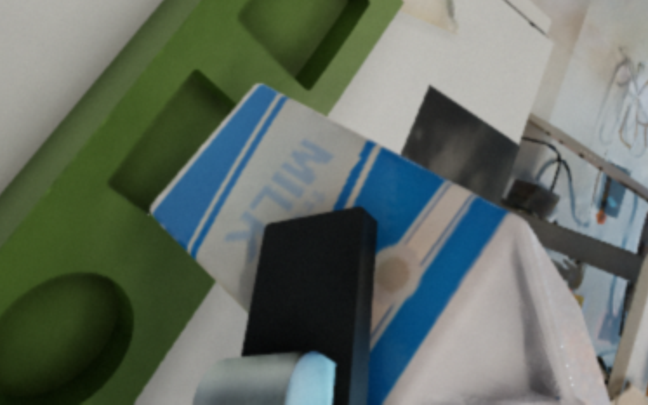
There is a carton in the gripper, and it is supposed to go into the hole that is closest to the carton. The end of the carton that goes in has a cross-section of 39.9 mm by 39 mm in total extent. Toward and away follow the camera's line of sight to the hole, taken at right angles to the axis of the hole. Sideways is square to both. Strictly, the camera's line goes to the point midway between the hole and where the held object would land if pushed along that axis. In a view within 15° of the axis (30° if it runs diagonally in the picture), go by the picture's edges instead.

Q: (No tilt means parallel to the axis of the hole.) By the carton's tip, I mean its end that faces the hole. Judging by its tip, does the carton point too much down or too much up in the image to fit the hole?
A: up
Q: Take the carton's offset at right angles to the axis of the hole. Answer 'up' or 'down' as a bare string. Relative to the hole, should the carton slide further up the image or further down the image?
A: down
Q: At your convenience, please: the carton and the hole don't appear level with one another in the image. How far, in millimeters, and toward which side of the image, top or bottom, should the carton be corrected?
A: Toward the bottom, 1 mm
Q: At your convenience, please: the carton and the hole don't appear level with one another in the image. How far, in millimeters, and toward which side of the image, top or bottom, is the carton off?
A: Toward the top, 1 mm
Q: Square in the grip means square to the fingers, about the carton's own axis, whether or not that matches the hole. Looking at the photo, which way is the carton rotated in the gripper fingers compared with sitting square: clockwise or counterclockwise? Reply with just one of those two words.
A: clockwise
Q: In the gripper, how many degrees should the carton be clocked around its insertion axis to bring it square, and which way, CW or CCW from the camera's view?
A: 2° CCW
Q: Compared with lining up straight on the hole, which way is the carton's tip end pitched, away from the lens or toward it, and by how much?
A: Toward the lens, 3°
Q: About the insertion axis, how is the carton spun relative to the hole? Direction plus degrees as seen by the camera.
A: CW 2°
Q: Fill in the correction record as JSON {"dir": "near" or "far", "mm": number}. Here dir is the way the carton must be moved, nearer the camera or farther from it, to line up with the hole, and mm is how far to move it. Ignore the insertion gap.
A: {"dir": "far", "mm": 7}
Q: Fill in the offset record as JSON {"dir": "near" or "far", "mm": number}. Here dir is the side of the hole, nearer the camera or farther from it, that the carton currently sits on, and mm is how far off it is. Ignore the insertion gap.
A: {"dir": "near", "mm": 7}
